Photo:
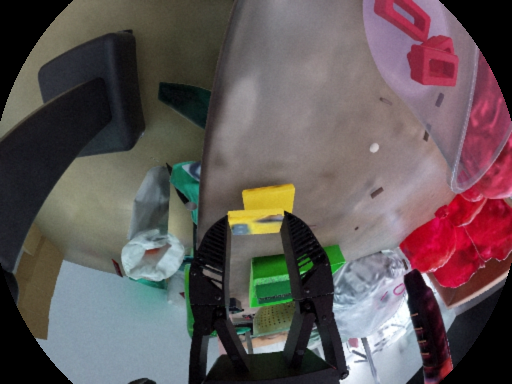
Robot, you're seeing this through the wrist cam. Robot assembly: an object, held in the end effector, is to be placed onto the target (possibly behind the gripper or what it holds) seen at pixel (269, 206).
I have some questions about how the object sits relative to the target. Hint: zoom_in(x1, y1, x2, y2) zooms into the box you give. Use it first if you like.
zoom_in(200, 120, 340, 260)
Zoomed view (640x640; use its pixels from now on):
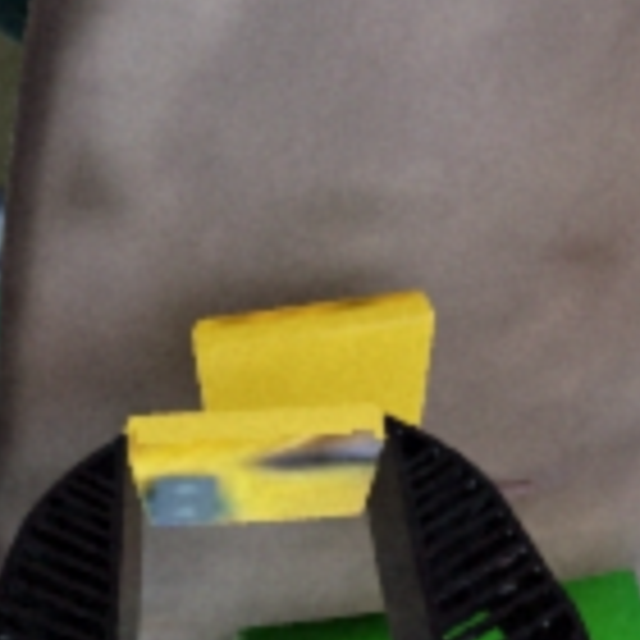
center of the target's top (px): (318, 394)
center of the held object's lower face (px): (253, 452)
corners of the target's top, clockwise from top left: (194, 348), (438, 314), (421, 432), (214, 464)
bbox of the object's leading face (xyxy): [124, 398, 381, 494]
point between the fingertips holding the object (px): (253, 448)
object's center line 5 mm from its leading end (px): (255, 478)
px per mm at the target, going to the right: 5.7
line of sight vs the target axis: 51°
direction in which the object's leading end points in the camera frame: [-0.06, -0.82, 0.57]
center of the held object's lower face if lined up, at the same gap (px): (327, 427)
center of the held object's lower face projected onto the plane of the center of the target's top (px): (248, 418)
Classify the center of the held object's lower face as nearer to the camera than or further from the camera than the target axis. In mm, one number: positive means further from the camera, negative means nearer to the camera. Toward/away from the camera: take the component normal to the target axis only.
+2.6
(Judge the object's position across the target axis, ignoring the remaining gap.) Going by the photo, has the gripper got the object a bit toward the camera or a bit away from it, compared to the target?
A bit away from the camera, 2.6 mm.
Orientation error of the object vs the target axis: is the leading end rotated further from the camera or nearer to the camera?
nearer
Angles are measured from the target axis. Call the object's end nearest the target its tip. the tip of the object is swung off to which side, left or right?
right
